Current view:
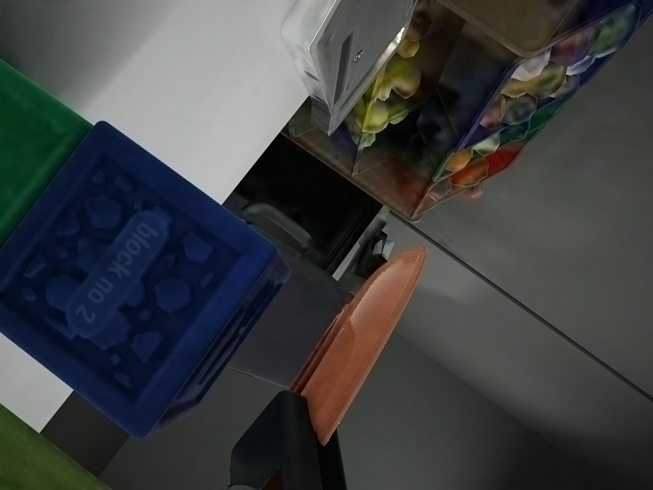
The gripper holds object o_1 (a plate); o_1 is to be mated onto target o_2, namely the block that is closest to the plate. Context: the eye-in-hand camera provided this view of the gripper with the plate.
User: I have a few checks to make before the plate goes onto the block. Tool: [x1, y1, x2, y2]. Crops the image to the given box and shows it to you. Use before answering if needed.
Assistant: [120, 90, 520, 490]
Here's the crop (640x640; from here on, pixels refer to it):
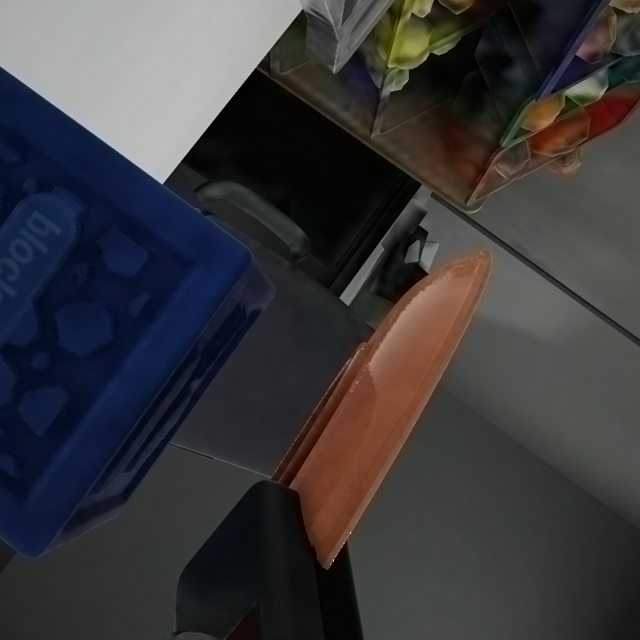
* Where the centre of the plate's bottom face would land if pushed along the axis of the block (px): [175, 404]
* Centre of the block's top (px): [176, 407]

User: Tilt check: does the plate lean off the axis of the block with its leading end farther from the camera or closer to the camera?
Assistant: Closer

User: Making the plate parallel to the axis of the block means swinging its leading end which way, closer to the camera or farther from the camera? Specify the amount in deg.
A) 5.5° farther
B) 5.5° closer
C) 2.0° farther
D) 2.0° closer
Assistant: C
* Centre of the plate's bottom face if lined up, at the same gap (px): [274, 479]
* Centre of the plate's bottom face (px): [274, 478]

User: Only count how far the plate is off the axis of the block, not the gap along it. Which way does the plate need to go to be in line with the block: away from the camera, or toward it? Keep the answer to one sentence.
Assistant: It needs to go away from the camera.

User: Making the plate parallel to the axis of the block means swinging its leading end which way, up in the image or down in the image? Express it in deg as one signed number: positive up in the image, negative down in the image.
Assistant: 3.3

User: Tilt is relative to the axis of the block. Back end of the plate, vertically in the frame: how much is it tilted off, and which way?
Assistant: 3.3°, up
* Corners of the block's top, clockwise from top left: [257, 258], [281, 290], [114, 521], [30, 568]

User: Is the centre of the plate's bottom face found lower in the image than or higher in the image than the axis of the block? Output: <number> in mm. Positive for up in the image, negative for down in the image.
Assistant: 0.3
